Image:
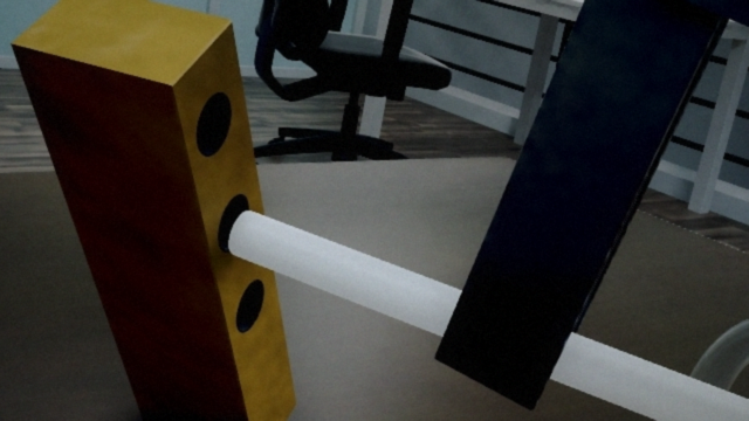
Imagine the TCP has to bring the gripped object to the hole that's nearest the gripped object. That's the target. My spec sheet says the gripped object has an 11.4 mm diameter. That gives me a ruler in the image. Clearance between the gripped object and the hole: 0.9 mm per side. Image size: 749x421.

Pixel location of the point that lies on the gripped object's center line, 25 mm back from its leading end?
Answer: (331, 267)
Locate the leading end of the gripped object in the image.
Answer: (239, 231)
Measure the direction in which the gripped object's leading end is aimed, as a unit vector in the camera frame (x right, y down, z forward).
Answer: [-0.90, -0.32, 0.30]
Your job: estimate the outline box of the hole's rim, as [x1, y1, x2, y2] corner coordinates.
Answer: [219, 196, 247, 249]
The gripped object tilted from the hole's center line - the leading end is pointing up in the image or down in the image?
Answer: up
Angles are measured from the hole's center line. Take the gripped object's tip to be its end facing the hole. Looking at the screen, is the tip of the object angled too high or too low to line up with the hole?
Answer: Too high
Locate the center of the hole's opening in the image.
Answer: (233, 223)
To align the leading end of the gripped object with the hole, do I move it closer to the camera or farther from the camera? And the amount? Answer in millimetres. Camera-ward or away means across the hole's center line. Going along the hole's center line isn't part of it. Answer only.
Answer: 0.4 mm closer
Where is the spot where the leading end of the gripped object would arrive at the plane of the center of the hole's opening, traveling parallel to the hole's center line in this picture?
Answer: (232, 229)
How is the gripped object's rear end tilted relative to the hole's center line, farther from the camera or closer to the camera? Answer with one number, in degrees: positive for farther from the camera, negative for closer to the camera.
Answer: 1
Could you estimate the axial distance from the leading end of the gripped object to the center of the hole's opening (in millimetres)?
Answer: 1.9
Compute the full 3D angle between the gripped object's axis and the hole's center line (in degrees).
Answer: 4
